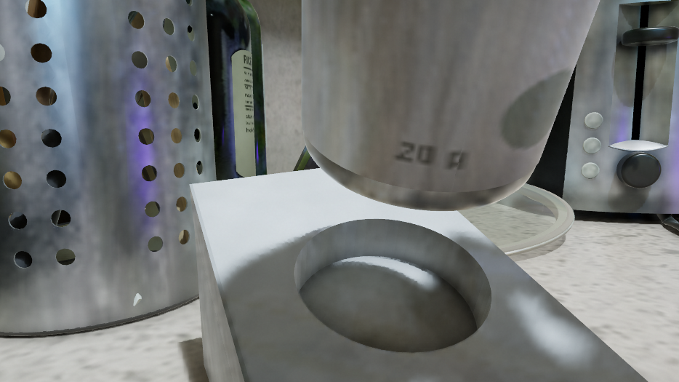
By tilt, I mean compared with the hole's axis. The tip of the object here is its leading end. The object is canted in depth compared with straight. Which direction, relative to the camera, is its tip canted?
Away from the camera
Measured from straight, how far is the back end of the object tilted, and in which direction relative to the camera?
5.4°, toward the camera
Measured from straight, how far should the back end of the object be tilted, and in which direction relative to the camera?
5.4°, away from the camera
